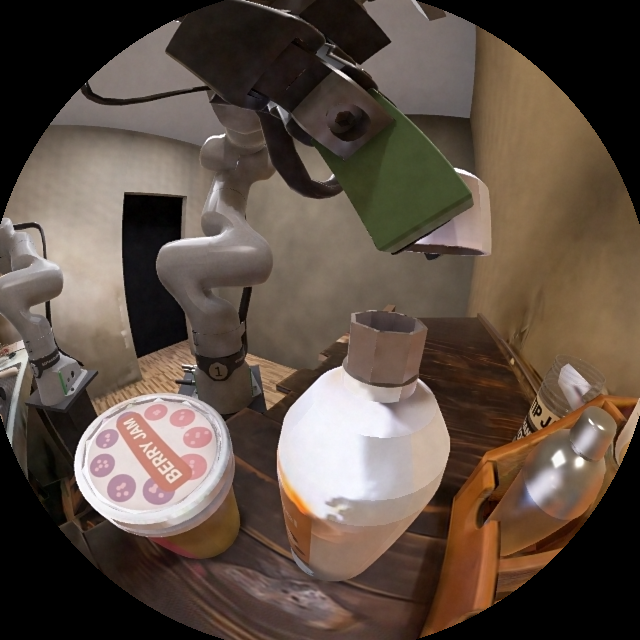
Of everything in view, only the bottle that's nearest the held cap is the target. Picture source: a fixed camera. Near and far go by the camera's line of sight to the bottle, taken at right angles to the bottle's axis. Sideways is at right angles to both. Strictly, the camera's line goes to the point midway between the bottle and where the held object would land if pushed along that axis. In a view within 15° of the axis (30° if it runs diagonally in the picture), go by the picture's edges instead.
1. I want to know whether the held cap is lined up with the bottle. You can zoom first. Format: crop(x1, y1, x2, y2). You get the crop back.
crop(240, 160, 540, 460)
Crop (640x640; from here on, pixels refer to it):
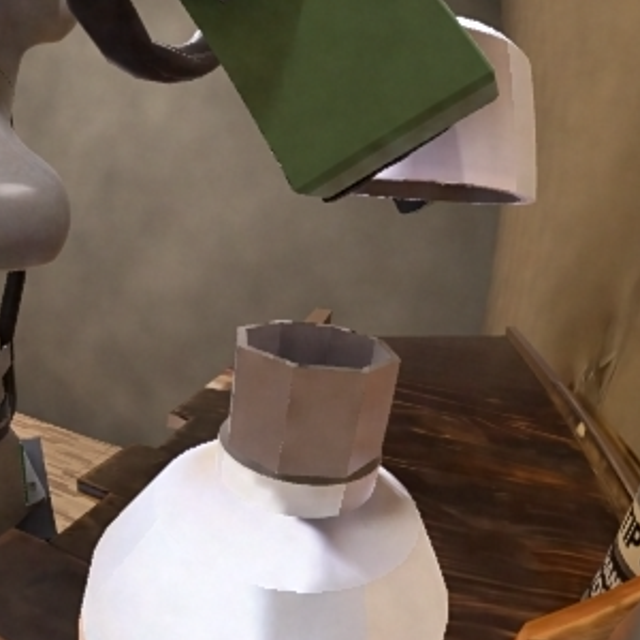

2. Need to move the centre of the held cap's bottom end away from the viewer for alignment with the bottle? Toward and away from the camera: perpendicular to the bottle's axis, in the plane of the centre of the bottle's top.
yes

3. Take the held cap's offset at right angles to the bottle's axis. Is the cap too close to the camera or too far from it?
Too close

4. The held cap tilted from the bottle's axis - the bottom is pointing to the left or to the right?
right

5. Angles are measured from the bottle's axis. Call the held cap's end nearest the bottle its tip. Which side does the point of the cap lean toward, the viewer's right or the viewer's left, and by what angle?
The viewer's right, 4°

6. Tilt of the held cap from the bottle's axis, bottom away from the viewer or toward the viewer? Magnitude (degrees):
2° toward

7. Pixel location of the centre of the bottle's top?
[316, 342]

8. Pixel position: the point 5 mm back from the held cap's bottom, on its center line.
[419, 157]

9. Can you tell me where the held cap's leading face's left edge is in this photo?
[303, 186]

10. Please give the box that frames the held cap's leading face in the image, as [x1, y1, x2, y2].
[303, 178, 535, 205]

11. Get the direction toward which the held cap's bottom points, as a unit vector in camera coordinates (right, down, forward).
[0.00, 0.97, 0.23]

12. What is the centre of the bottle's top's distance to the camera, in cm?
8.0 cm

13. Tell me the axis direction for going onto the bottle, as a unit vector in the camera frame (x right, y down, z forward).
[-0.05, 0.95, 0.30]

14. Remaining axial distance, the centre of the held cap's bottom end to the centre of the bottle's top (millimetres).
25.2 mm

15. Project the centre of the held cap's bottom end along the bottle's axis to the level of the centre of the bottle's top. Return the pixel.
[395, 366]
